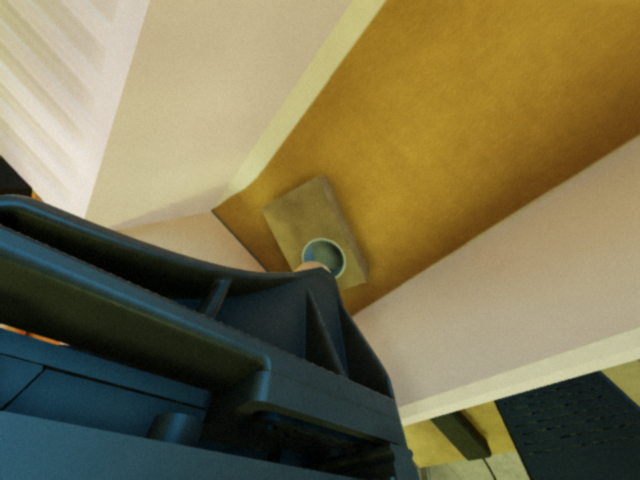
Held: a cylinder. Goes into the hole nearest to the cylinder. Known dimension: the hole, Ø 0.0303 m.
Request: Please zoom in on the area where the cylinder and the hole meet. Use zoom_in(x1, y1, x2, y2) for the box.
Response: zoom_in(270, 210, 390, 330)
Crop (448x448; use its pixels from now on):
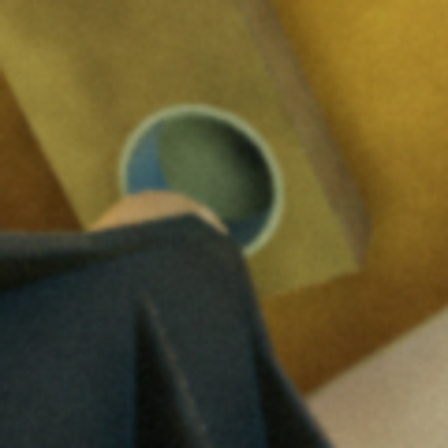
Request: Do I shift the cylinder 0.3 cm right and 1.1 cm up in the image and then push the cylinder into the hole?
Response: Yes. It's already straight, so go ahead.
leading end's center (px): (165, 261)
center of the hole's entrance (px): (198, 187)
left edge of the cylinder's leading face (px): (95, 250)
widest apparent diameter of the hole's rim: 155 px
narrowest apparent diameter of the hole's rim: 136 px
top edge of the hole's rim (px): (198, 113)
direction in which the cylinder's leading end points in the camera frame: [0.31, -0.27, 0.91]
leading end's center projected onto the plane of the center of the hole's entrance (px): (183, 236)
